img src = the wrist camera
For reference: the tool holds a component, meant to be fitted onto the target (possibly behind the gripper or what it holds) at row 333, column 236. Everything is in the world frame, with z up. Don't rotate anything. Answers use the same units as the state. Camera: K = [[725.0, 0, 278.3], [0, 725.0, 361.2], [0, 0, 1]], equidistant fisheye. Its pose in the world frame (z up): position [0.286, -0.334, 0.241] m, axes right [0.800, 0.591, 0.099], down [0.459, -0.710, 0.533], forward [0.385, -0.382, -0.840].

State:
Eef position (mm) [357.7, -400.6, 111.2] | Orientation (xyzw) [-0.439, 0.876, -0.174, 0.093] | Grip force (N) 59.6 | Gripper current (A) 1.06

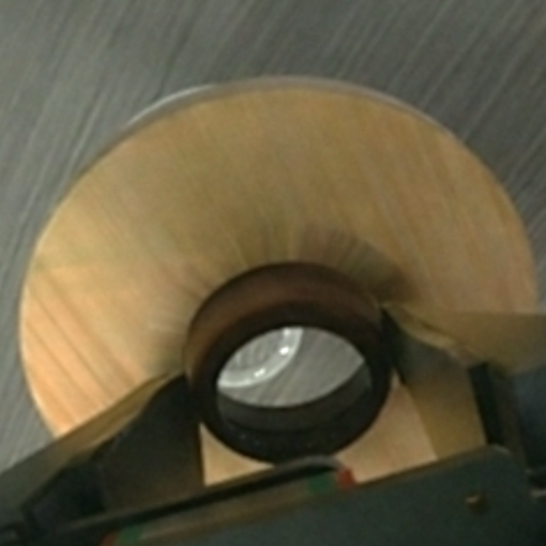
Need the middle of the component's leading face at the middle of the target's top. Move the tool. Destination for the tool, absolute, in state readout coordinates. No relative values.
[352.9, -411.9, 102.5]

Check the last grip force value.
59.6 N
